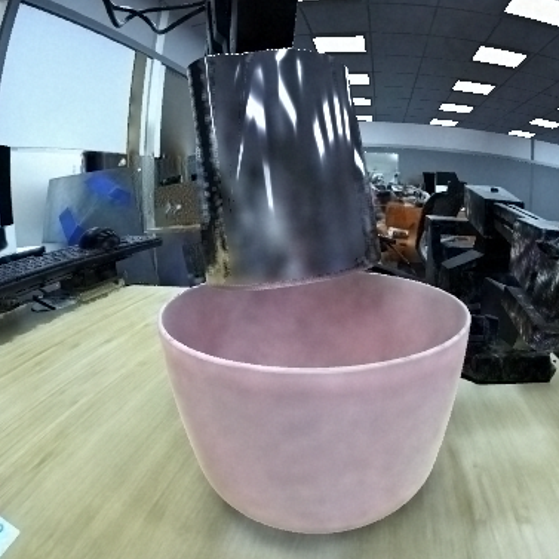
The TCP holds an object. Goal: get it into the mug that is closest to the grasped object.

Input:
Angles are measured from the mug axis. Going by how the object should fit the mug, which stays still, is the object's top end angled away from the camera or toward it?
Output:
The top end is angled 4 degrees away from the camera.

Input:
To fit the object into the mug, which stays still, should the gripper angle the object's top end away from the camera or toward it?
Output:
Angle the top end 4 degrees toward the camera.

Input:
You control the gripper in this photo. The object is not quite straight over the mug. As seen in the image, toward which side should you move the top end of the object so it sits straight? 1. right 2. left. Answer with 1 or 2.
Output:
1

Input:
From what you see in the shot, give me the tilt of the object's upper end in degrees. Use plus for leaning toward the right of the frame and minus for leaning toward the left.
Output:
-8°

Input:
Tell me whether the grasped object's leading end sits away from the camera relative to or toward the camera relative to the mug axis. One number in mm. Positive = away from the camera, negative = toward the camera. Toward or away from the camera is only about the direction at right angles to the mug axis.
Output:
11.2
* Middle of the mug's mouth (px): [314, 299]
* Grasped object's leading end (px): [294, 271]
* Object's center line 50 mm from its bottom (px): [279, 156]
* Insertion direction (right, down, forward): [-0.02, 0.96, 0.29]
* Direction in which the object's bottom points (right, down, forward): [0.12, 0.96, 0.25]
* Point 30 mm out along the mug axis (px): [314, 225]
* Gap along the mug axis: 9.7 mm
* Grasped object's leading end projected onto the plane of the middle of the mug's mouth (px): [294, 292]
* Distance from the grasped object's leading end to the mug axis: 14.0 mm
